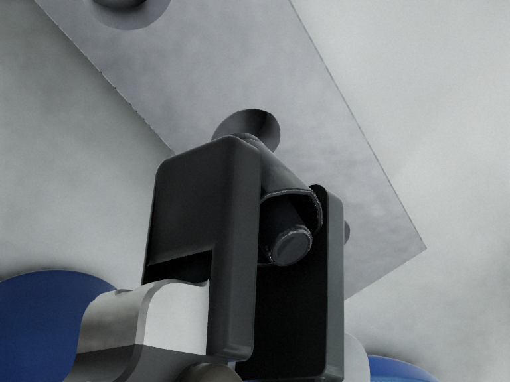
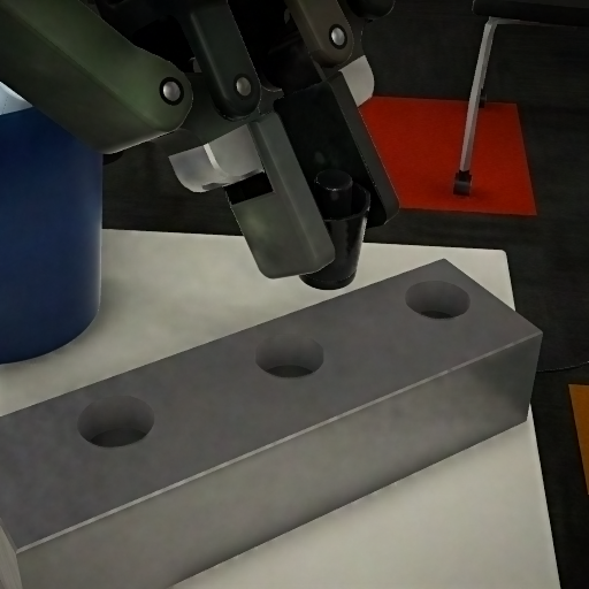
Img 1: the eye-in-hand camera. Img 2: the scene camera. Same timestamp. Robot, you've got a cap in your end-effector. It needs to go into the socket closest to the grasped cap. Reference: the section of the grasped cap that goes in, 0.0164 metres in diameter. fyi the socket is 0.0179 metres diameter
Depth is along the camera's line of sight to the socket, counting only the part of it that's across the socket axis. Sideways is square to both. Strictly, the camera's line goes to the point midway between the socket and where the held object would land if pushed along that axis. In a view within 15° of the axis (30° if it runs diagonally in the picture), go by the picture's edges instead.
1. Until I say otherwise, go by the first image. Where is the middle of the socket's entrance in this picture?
(246, 140)

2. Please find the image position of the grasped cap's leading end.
(232, 162)

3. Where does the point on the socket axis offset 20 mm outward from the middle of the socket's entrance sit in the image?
(273, 190)

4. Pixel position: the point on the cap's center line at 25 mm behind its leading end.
(283, 237)

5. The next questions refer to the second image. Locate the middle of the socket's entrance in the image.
(289, 355)

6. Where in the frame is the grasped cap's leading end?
(326, 272)

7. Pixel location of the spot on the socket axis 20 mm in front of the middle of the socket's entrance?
(290, 290)

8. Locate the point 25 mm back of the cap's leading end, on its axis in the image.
(332, 189)

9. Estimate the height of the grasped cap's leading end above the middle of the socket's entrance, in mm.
19 mm

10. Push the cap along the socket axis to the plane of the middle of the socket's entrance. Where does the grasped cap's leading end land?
(324, 333)

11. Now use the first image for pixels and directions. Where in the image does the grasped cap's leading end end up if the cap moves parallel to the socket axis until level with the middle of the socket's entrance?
(208, 114)

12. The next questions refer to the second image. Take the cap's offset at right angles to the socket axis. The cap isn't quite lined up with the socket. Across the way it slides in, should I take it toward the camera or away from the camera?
toward

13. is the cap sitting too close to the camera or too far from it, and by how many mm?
too far from the camera, 10 mm

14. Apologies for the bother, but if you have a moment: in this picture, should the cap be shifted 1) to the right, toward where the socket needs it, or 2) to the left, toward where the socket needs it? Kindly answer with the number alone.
2

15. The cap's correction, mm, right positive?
-9 mm

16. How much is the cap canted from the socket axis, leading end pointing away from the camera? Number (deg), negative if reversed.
+5

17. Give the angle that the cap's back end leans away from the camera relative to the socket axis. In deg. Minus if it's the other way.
-5

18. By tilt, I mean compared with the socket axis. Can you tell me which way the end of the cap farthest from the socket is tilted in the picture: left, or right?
Right

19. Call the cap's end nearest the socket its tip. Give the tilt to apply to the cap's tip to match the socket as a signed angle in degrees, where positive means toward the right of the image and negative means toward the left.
+2°
